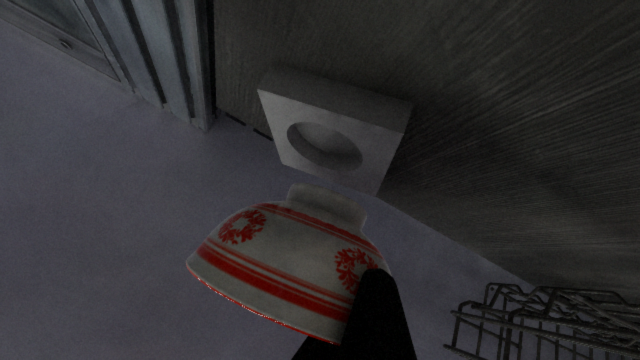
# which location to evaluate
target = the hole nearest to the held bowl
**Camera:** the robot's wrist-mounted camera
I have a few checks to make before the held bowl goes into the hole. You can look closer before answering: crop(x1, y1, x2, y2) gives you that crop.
crop(200, 80, 480, 360)
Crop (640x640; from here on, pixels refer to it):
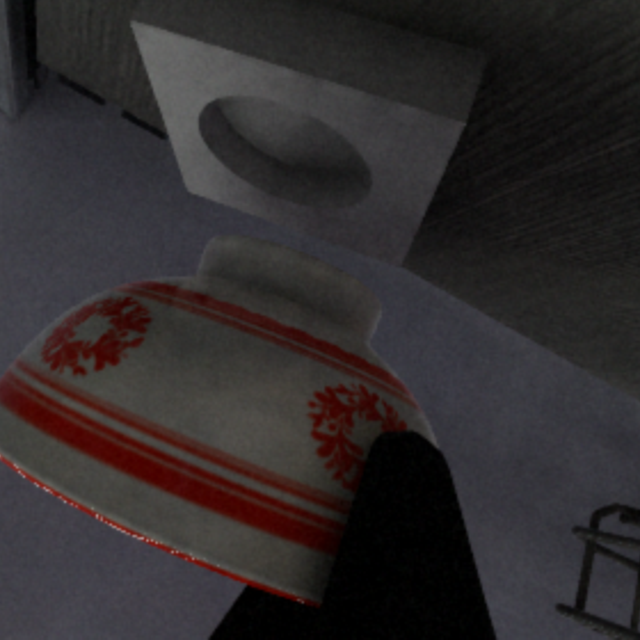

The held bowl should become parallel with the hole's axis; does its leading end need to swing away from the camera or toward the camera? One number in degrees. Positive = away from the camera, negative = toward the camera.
5.2

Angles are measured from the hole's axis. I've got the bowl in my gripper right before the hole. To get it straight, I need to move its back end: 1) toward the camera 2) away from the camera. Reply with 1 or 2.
1

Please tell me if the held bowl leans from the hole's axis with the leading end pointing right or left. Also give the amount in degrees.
Left, 1.6°

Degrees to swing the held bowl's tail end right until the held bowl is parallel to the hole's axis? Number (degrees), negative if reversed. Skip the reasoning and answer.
-1.6

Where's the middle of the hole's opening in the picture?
(282, 158)

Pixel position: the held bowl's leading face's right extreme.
(380, 308)

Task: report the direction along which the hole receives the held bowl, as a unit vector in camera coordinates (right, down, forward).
[0.38, -0.85, 0.37]

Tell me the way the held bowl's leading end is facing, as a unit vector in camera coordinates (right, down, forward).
[0.37, -0.89, 0.28]

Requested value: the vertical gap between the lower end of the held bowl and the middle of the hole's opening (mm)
30.9 mm

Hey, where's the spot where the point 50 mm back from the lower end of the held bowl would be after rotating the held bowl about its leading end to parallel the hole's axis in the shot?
(217, 459)

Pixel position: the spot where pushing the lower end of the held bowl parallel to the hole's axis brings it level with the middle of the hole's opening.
(335, 178)
